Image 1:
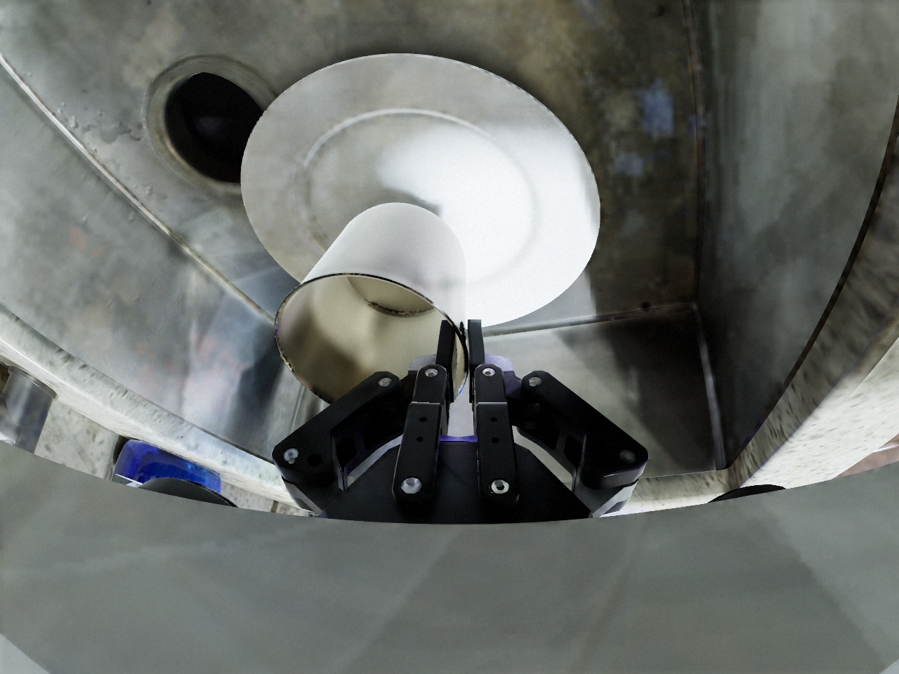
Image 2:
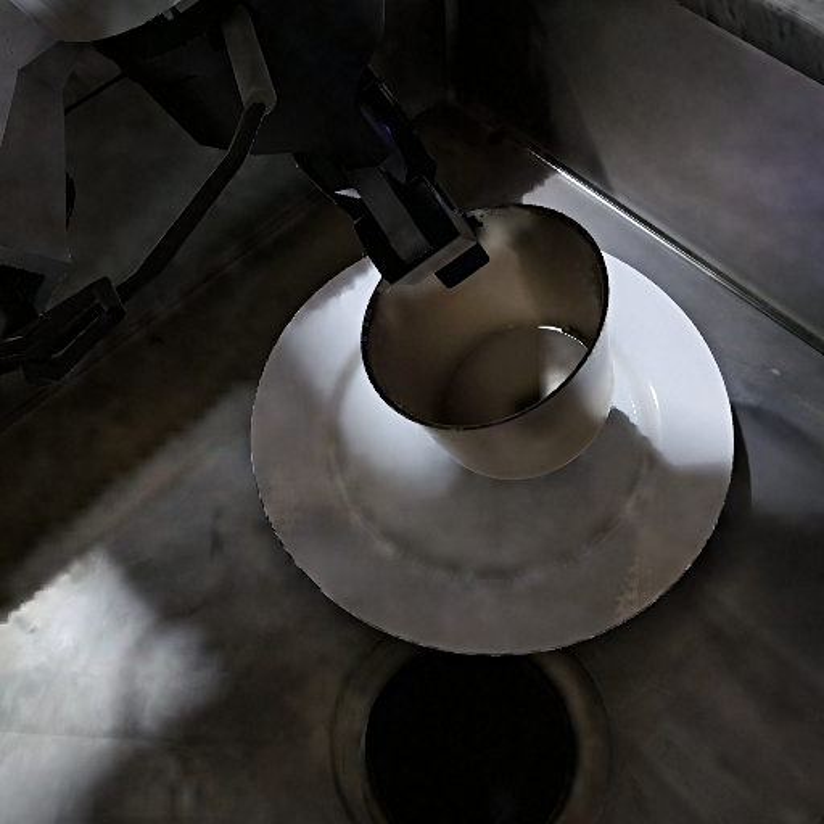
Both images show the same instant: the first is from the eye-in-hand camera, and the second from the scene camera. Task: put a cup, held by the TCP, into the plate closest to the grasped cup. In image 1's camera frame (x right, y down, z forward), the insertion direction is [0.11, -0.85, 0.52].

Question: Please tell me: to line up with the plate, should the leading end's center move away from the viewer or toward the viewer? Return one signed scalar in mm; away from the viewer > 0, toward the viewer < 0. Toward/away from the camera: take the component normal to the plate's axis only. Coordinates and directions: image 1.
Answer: -13

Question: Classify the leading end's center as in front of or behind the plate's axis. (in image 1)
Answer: behind

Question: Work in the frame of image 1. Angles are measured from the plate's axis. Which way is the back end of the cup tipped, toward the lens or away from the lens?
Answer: Toward the lens

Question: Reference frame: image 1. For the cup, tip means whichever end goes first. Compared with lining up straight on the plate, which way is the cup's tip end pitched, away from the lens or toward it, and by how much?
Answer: Away from the lens, 16°

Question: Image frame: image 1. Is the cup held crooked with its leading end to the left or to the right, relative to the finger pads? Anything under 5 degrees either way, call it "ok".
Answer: ok
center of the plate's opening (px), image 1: (409, 232)
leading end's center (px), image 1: (401, 261)
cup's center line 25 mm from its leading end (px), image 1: (395, 285)
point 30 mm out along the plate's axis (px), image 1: (399, 269)
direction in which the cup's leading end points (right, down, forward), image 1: [0.05, -0.68, 0.73]
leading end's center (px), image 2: (523, 399)
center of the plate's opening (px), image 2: (493, 416)
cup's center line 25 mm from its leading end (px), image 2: (510, 374)
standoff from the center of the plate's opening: 13 mm
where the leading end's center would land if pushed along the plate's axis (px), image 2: (522, 413)
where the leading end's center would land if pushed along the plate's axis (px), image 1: (405, 246)

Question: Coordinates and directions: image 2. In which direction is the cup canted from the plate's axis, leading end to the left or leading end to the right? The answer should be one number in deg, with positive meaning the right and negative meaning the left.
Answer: 16

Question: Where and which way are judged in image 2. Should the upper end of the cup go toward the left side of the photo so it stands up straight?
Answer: No
